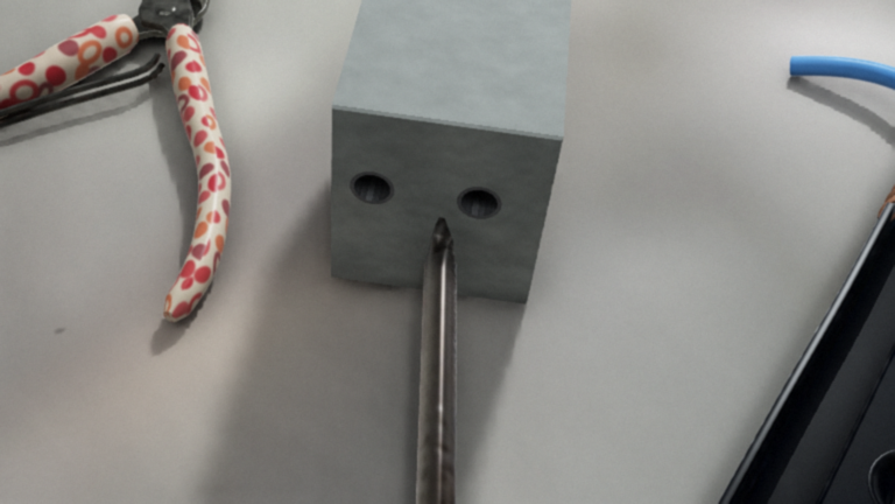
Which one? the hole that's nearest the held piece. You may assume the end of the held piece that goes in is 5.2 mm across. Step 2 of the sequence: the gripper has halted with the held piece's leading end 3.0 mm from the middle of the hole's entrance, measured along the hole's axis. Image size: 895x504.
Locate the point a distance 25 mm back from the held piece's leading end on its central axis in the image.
x=439, y=330

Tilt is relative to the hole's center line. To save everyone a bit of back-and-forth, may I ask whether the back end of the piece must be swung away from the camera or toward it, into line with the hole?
Away

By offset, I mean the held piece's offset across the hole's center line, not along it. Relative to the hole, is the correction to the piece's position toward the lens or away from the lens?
Toward the lens

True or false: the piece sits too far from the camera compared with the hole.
True

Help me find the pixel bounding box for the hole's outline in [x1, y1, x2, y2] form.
[461, 190, 497, 216]

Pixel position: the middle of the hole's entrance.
x=479, y=203

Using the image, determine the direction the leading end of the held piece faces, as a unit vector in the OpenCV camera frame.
[0.01, -0.69, 0.73]

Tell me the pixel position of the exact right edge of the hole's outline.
x=497, y=205

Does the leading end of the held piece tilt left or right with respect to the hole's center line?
Left

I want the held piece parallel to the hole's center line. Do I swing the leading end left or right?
Right

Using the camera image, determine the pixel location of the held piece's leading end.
x=441, y=219

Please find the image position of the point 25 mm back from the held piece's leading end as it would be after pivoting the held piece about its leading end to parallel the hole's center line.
x=422, y=337

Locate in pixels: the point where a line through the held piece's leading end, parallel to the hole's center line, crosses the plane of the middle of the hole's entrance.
x=443, y=207

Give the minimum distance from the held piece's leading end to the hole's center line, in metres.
0.0063
